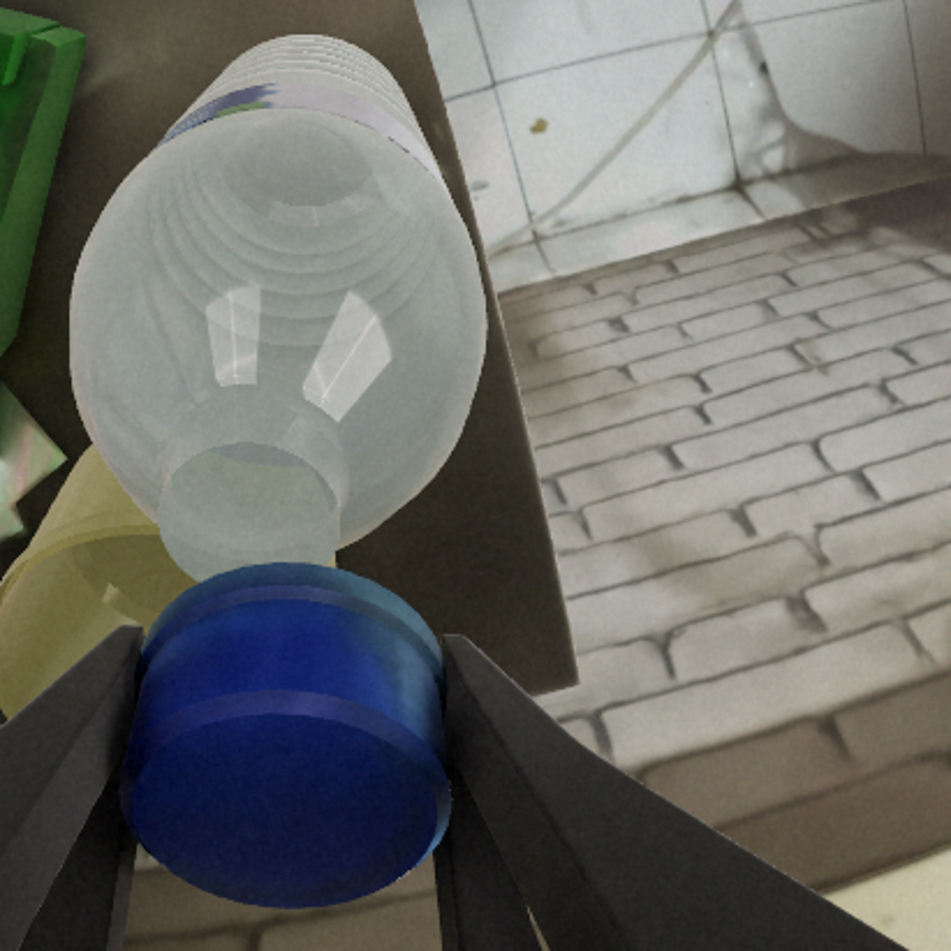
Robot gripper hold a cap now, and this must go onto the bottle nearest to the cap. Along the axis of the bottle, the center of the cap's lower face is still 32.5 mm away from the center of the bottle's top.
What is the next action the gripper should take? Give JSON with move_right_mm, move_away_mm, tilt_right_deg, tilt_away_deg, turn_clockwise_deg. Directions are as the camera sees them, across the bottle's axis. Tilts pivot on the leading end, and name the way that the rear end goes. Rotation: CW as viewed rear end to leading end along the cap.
{"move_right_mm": -7.4, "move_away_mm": -0.4, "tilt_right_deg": 0, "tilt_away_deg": 0, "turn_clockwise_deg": 0}
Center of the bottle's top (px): (248, 524)
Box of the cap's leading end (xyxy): [139, 562, 445, 791]
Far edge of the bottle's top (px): (242, 598)
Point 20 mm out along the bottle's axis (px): (236, 612)
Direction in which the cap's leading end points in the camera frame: [0.02, -0.50, 0.87]
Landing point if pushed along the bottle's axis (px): (300, 532)
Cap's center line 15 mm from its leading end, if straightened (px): (285, 786)
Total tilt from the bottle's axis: 0 degrees
